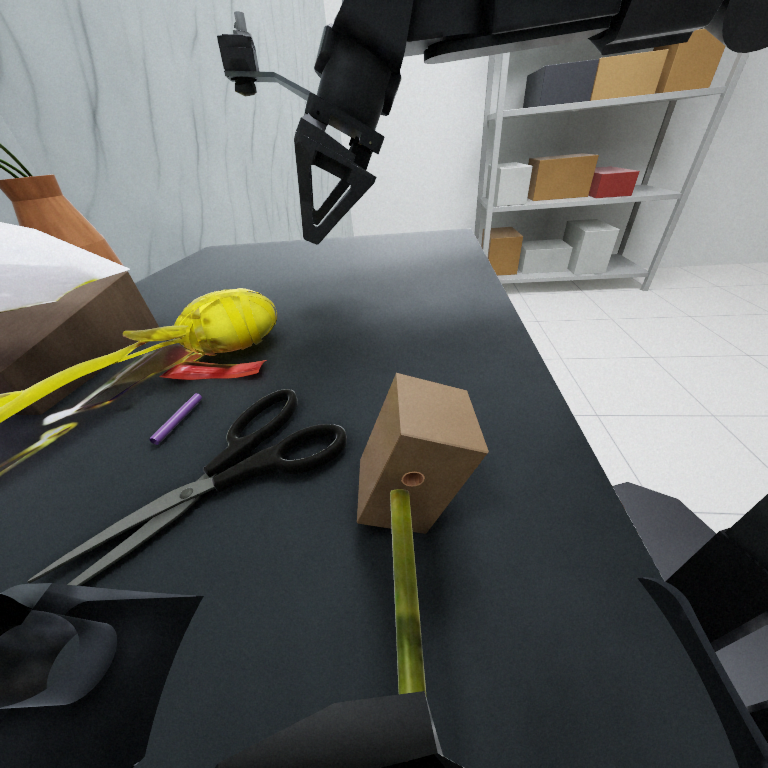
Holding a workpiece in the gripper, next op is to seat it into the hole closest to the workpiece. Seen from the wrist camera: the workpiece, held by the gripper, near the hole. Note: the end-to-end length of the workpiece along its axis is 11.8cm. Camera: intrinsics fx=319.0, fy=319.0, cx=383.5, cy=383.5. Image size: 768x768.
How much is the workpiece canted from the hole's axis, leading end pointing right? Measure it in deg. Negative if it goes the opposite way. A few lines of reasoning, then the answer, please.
Leading end at [399, 490]
50 mm back along its center line: [408, 653]
If it were straight, that would be at [408, 648]
The difference has a component of 1.7 px left
At about 3.55 px/mm, that's 1.7 / 3.55 = 0.5 mm
Its rear end leans asin(0.5 / 50) = 1° that way, so its leading end points right
So: 1
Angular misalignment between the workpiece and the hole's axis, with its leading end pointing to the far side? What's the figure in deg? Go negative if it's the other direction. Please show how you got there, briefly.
If it were straight, the workpiece would be seen about 56° from end-on
It's seen about 63° from end-on
Its rear end leans 63 - 56 = 7° to the far side, so its leading end points to the near side
So: -7
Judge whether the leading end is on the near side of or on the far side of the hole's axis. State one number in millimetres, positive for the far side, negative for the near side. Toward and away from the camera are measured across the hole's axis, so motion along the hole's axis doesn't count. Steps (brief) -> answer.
Leading end at [399, 490], hole at [413, 479]
Gap along the axis ≈ 6.3 mm
Pushed straight in, it lands at [398, 477]
Its miss has a component of 3.0 px to the near side
Scale that way ≈ 1.48 px/mm
Offset = 3.0 / 1.48 = 2.0 mm
So: -2.0
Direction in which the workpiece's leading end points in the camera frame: [-0.02, -0.70, 0.71]
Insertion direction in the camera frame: [-0.01, -0.60, 0.80]
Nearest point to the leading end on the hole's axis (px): [414, 492]
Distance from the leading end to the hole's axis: 6.3 mm
